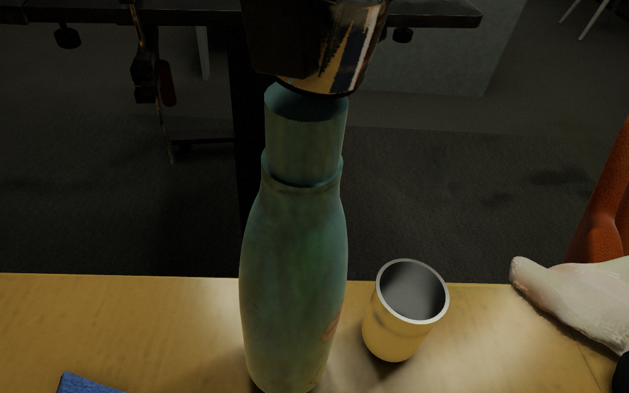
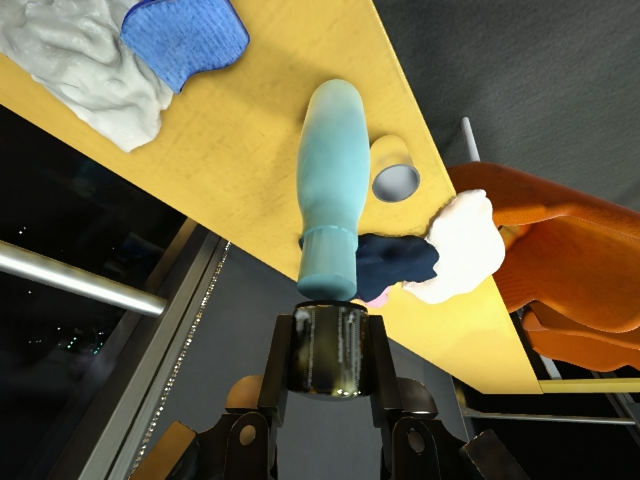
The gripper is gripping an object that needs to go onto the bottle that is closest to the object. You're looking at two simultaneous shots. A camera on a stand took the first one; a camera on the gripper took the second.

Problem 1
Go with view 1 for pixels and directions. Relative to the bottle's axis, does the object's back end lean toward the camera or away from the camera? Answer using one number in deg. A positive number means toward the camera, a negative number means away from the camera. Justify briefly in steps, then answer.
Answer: If it were straight, the object would be seen about 63° from end-on
It's seen about 58° from end-on
Its back end leans 63 - 58 = 5° toward the camera, so its leading end points away from the camera
So: 5

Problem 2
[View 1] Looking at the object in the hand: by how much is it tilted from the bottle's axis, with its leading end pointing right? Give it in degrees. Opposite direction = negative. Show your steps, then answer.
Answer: Leading end at (312, 67)
20 mm back along its center line: (325, 13)
If it were straight, that would be at (317, 9)
The difference has a component of 7.9 px right
At about 3.11 px/mm, that's 7.9 / 3.11 = 2.5 mm
Its back end leans asin(2.5 / 20) = 7° that way, so its leading end points left
So: -7

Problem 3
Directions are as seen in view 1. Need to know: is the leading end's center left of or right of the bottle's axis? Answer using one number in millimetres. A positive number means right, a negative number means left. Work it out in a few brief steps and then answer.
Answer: Leading end at (312, 67), bottle at (306, 96)
Gap along the axis ≈ 10.6 mm
Pushed straight on, it lands at (310, 93)
Its miss has a component of 3.7 px right
Scale that way ≈ 2.64 px/mm
Offset = 3.7 / 2.64 = 1.4 mm
So: 1.4

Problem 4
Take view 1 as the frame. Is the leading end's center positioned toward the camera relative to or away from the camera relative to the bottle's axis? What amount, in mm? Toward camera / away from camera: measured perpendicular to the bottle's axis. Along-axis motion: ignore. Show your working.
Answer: View 1: leading end at (312, 67), bottle at (306, 96)
View 2: leading end at (330, 309), bottle at (326, 290)
Let g be the gap along the axis, d the offset away from view 1's camera, and s the offset to the right in view 1
s ≈ 1.4 mm
In view 1 it looks 10.3 mm out along the axis: 0.86 g + 0.52 d = 10.3
In view 2 it looks 9.3 mm out along the axis: 0.89 g - 0.27 d + 0.37 s = 9.3
Solving: g = 10.6 mm, d = 2.3 mm
So: away, 2.3 mm

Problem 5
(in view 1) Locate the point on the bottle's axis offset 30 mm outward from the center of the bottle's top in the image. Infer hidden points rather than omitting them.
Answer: (313, 14)

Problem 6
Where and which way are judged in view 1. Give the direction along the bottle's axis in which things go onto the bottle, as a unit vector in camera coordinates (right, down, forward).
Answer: [-0.08, 0.69, 0.72]

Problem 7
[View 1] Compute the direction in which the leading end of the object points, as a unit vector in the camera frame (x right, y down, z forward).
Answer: [-0.21, 0.61, 0.76]

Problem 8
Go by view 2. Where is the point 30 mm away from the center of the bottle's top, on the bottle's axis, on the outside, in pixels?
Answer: (323, 351)

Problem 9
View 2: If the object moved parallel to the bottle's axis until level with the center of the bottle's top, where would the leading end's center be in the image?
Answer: (331, 290)

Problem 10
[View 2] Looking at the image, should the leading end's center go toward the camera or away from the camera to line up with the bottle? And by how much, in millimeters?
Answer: away, 0.3 mm
